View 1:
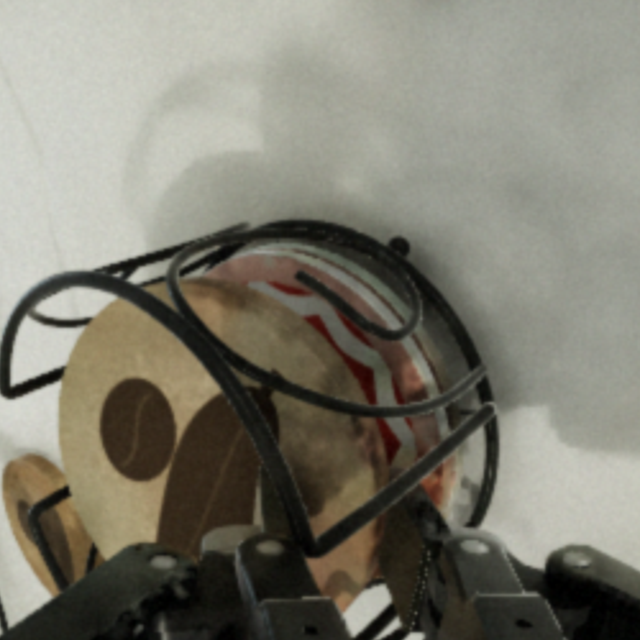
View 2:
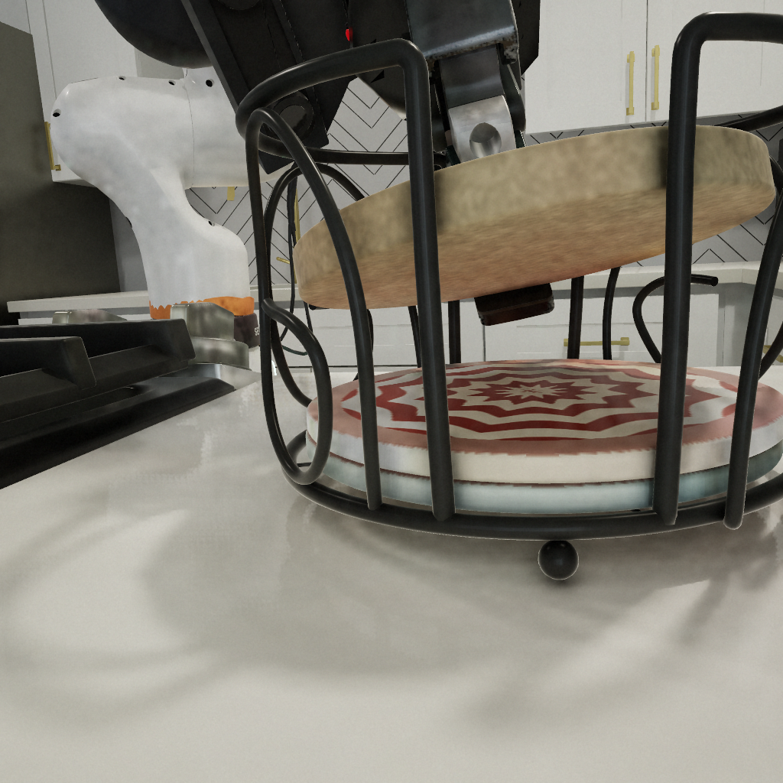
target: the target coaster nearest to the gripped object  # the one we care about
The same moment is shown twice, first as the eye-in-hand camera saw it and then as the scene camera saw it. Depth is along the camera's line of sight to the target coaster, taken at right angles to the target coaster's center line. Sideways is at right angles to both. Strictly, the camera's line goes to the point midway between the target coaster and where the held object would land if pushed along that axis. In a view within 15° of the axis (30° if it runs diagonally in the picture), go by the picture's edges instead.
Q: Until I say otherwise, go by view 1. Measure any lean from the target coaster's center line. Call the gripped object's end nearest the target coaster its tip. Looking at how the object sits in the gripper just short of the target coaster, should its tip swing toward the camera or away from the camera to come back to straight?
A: Its tip should swing 13° toward the camera.
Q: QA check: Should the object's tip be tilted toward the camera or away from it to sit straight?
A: The tip should be tilted 13° toward the camera.
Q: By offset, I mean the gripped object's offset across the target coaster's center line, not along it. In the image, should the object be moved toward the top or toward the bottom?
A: Bottom
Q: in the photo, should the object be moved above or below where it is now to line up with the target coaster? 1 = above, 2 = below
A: 2
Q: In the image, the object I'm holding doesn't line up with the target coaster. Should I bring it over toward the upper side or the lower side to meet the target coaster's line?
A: lower
